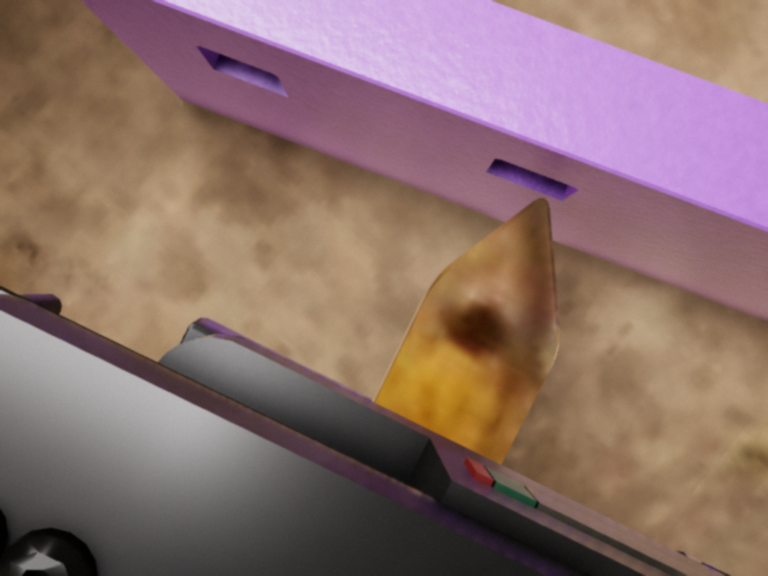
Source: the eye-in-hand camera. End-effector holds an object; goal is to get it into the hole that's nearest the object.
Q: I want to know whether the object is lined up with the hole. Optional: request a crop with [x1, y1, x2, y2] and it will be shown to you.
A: [330, 40, 750, 460]
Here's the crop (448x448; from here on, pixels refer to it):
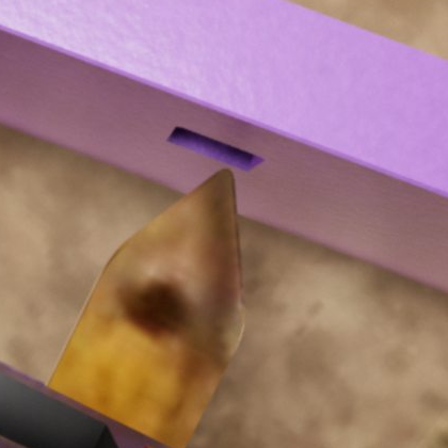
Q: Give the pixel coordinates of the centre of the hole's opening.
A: (213, 149)
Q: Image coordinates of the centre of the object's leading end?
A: (221, 176)
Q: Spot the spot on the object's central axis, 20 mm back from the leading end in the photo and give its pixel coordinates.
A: (179, 265)
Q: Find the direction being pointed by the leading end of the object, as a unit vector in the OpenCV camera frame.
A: [0.44, -0.89, 0.14]
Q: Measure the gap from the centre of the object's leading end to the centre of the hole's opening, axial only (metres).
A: 0.005
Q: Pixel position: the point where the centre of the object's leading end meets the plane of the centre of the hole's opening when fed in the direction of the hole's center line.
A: (230, 152)
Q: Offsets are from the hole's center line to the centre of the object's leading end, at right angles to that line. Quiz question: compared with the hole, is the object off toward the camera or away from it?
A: Toward it
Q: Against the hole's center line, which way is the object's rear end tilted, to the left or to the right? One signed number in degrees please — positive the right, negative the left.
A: -4
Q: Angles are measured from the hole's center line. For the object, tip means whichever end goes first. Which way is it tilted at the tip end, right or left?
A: right
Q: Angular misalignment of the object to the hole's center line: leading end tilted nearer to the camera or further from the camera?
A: further
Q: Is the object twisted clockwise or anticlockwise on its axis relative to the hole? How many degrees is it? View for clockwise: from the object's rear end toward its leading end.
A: 0°
